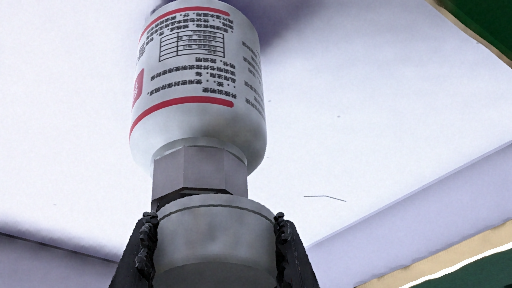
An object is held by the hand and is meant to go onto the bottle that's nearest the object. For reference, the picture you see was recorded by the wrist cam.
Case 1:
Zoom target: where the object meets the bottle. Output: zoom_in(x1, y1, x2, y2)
zoom_in(130, 88, 330, 288)
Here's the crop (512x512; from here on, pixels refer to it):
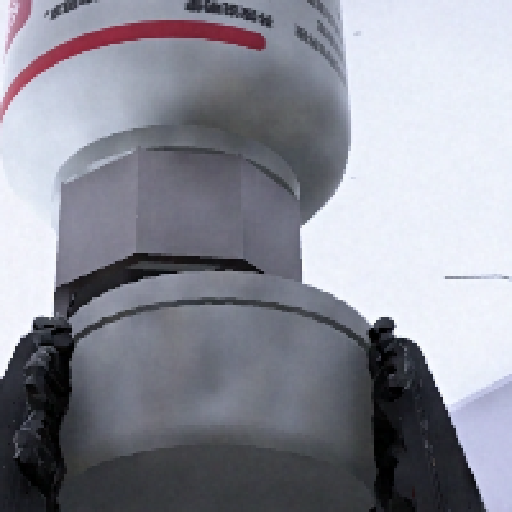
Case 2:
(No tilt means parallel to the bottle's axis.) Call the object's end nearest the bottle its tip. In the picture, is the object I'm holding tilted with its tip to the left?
No
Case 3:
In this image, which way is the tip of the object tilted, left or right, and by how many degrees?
Right, 2 degrees
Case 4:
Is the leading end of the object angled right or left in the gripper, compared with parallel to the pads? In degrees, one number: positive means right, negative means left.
0
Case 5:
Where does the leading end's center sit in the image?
x=219, y=351
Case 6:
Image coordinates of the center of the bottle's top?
x=175, y=318
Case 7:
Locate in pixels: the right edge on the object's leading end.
x=380, y=353
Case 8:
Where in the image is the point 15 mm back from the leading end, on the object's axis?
x=216, y=506
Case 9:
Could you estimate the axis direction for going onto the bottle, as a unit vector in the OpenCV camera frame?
[-0.06, -0.81, 0.58]
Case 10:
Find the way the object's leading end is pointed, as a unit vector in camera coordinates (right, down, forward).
[-0.02, -0.81, 0.59]
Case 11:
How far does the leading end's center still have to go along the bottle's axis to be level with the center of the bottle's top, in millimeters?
3.5 mm
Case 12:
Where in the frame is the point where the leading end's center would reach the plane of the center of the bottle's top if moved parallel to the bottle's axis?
x=219, y=318
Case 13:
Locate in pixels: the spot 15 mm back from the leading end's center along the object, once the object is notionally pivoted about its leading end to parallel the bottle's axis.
x=222, y=507
